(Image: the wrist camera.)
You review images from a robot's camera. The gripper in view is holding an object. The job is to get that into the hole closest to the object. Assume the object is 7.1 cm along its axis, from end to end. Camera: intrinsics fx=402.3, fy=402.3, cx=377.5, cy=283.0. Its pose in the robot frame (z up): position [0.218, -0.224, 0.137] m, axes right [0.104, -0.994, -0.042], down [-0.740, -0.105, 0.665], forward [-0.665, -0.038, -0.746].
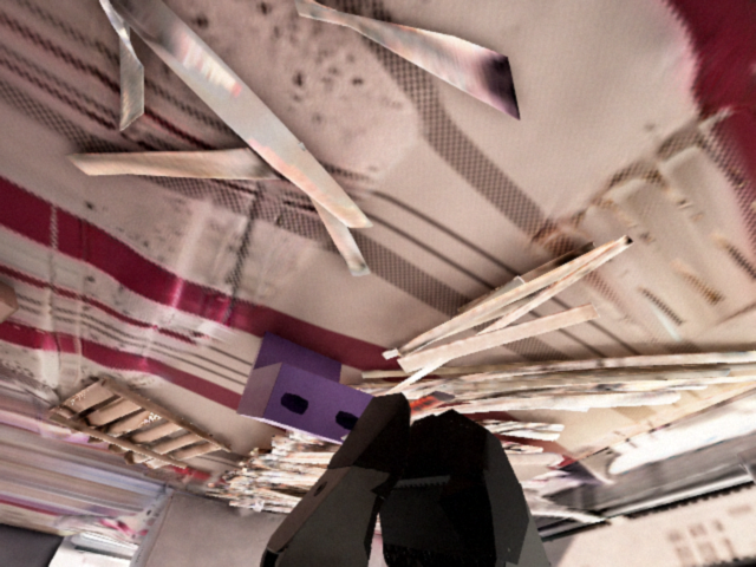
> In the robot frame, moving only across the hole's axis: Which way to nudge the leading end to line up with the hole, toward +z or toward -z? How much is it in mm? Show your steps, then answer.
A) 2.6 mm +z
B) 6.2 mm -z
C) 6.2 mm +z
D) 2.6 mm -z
Move toward the bottom of the picture ≈ -7.3 mm, along [-0.47, 0.07, 0.88]
Move away from the viewer ≈ -1.3 mm, along [-0.40, -0.90, -0.14]
z: -7.3 × 0.88 + -1.3 × -0.14 = -6.2 mm
Final answer: B

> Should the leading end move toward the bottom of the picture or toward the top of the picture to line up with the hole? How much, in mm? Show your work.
Leading end at (348, 440), hole at (347, 420)
Gap along the axis ≈ 0.8 mm
Pushed straight in, it lands at (347, 440)
Its miss has a component of 19.0 px toward the bottom of the picture
Scale that way ≈ 2.61 px/mm
Offset = 19.0 / 2.61 = 7.3 mm
Final answer: Up, 7.3 mm

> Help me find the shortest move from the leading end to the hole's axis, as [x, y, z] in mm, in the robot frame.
[3.9, 0.7, -6.2]

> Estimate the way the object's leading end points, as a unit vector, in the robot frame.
[-0.91, 0.34, -0.24]

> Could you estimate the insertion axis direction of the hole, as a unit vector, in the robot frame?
[-0.79, 0.42, -0.45]

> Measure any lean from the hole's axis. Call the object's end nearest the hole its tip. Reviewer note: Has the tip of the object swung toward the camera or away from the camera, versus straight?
The tip has swung 6° away from the camera.

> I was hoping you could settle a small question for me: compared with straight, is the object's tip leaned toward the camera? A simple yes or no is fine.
No
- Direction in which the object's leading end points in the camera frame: [-0.42, 0.48, 0.77]
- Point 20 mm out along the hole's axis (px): (370, 423)
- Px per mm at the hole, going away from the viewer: 2.2
